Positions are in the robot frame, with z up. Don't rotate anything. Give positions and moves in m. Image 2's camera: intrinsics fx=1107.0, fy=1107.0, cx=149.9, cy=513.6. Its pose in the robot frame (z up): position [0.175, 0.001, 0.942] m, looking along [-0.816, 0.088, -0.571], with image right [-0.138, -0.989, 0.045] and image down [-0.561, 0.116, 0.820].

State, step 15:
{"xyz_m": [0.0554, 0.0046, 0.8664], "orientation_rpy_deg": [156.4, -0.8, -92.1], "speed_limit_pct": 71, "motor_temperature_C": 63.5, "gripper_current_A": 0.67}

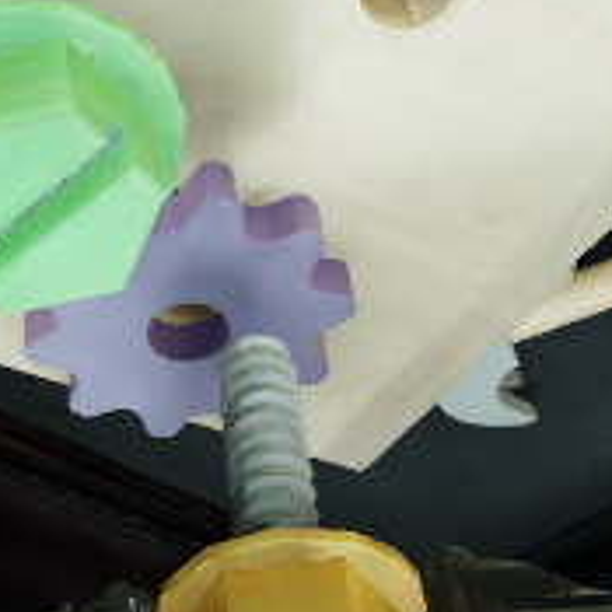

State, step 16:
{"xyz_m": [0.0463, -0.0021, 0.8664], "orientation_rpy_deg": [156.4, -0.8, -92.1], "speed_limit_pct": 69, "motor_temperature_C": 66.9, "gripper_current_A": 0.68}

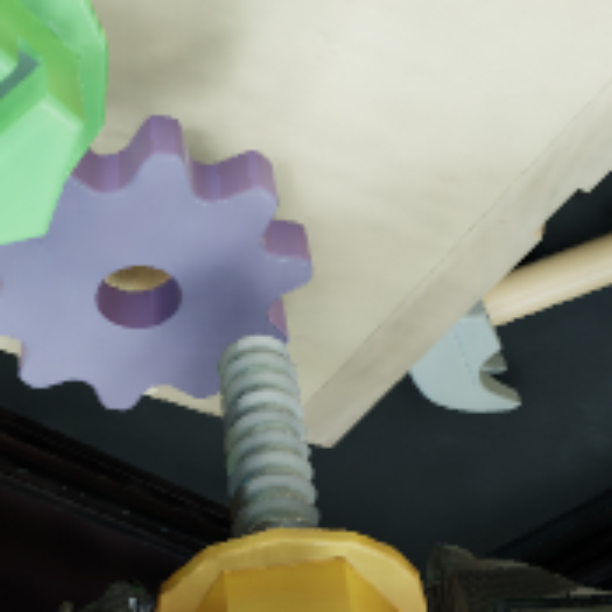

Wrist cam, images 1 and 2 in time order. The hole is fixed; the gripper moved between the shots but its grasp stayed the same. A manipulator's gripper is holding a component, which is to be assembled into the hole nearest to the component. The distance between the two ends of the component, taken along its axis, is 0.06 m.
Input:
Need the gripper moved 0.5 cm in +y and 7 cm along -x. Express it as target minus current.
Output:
[-0.0700, 0.0050, 0.0000]
